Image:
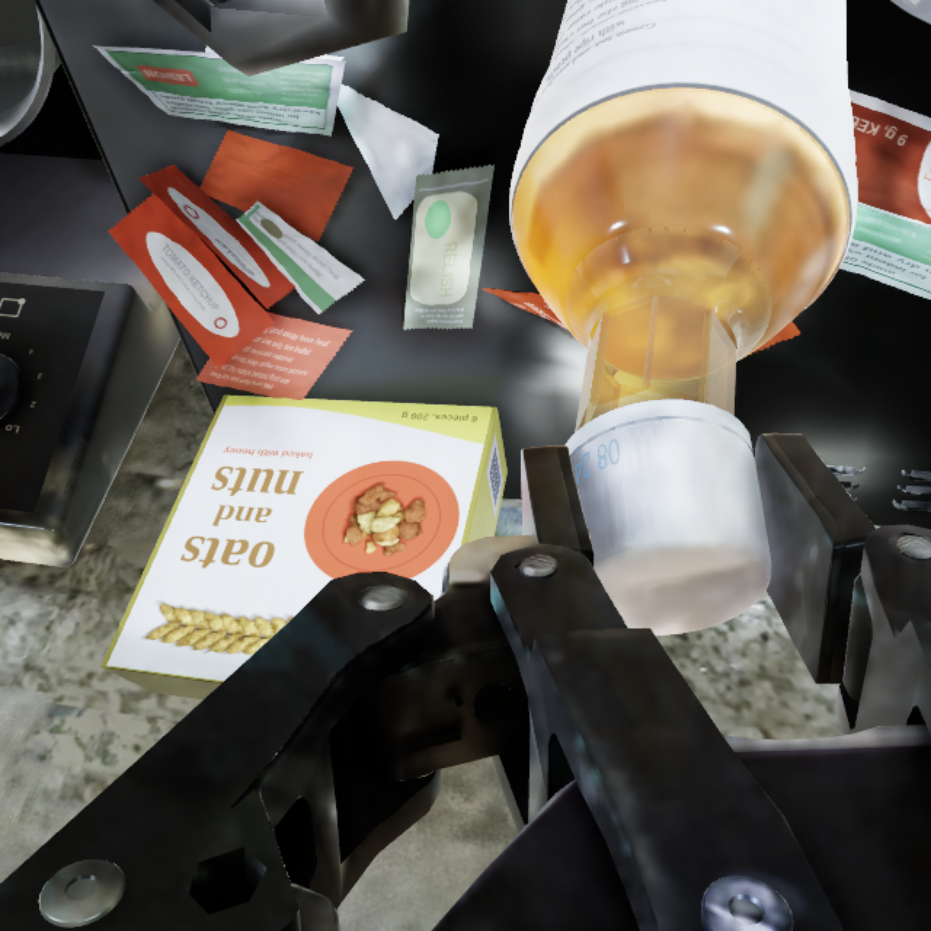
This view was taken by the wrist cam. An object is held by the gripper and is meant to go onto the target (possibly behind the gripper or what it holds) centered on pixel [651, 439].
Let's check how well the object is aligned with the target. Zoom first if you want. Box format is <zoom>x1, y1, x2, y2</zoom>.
<zoom>500, 250, 880, 630</zoom>
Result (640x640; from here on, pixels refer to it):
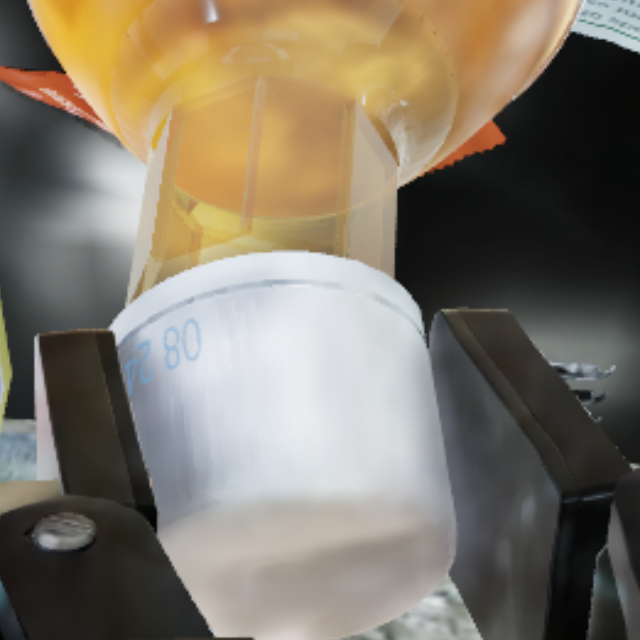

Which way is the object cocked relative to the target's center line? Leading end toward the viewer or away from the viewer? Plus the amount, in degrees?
4° toward

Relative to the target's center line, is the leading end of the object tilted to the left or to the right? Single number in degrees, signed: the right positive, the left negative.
-10

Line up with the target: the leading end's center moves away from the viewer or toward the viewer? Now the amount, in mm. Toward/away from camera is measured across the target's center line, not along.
0 mm

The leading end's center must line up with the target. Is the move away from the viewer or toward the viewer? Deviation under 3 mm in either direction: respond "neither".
neither
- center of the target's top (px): (255, 319)
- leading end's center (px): (259, 353)
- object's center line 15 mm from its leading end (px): (277, 486)
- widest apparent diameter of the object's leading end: 327 px
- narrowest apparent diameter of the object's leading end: 184 px
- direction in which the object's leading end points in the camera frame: [-0.01, -0.81, 0.59]
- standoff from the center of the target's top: 4 mm
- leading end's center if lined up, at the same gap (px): (252, 353)
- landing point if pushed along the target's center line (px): (261, 319)
